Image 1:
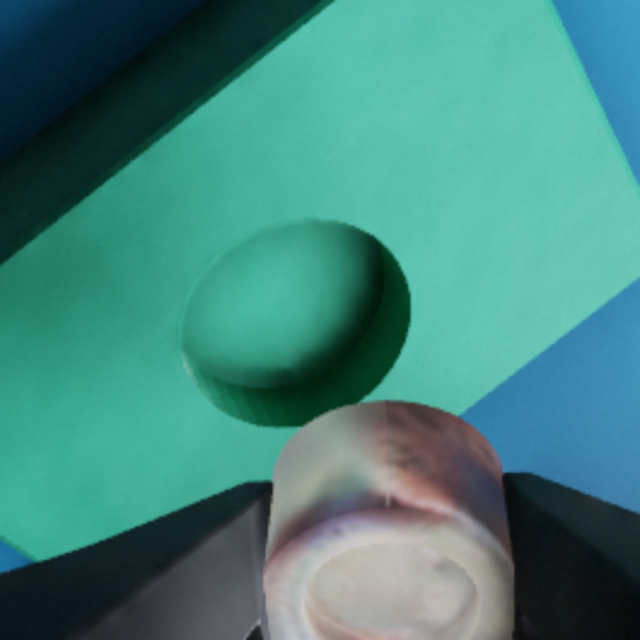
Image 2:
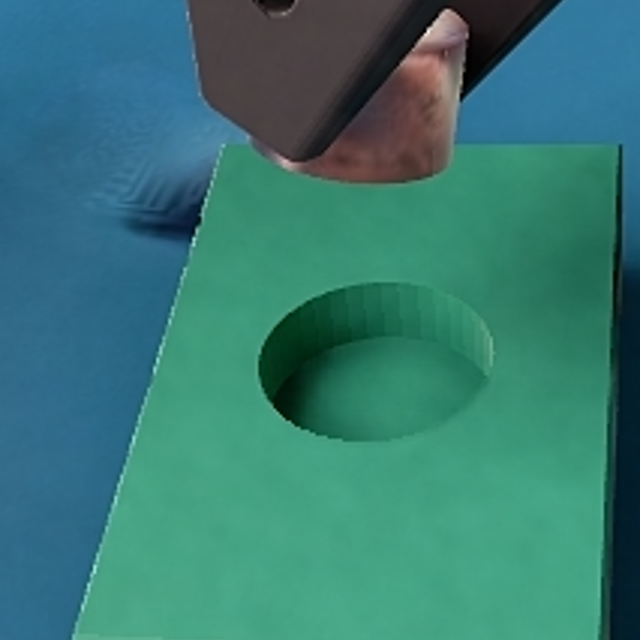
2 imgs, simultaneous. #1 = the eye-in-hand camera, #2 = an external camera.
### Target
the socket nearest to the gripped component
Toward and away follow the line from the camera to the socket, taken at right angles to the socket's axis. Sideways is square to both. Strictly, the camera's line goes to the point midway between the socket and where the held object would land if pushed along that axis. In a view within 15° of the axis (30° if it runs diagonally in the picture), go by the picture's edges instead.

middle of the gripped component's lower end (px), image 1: x=389, y=492
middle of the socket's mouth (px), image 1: x=299, y=329
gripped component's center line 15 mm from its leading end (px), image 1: x=389, y=611
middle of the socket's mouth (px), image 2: x=375, y=357
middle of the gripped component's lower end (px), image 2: x=350, y=145
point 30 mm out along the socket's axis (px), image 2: x=351, y=151
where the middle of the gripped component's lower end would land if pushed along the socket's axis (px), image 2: x=374, y=354
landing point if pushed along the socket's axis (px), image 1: x=297, y=332
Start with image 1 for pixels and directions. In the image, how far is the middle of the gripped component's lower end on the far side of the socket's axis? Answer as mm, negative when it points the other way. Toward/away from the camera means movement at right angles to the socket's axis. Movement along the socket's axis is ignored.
0.2
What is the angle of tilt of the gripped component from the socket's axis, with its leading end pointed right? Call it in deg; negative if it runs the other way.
19
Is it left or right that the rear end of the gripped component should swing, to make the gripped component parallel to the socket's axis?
right
